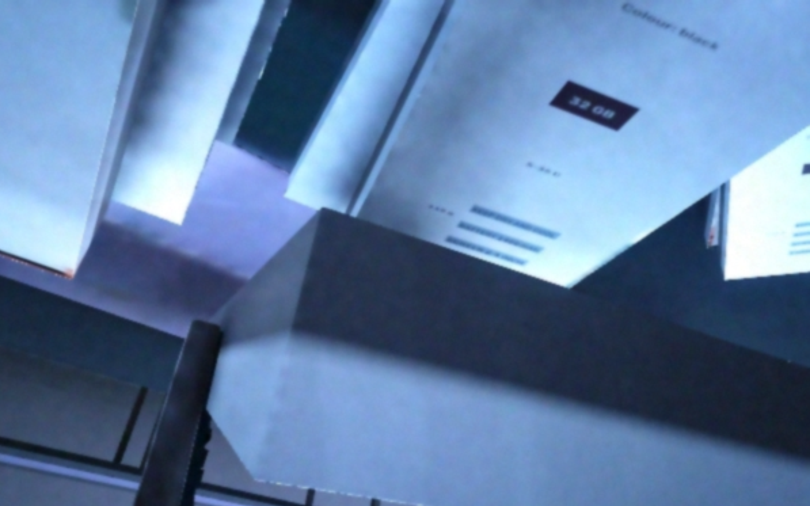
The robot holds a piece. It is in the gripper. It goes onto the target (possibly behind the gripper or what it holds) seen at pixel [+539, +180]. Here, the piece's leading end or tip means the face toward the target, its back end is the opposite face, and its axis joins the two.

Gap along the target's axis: 54.1 mm
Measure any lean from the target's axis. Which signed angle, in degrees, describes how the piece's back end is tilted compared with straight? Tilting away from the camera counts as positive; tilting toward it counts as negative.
+15°
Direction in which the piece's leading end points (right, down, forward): [0.21, -0.95, 0.24]
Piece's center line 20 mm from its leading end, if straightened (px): [395, 420]
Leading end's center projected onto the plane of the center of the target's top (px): [425, 177]
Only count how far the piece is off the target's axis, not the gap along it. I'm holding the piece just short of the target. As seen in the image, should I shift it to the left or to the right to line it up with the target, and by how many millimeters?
To the right, 33.4 mm
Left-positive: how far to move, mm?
-33.4 mm
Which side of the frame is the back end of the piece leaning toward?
Left
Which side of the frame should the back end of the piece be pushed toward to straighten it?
Right
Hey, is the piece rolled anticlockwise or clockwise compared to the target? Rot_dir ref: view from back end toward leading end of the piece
Clockwise
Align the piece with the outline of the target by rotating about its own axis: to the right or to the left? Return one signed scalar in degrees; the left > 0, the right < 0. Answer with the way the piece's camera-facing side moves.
7
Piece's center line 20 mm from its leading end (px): [389, 422]
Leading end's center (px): [405, 341]
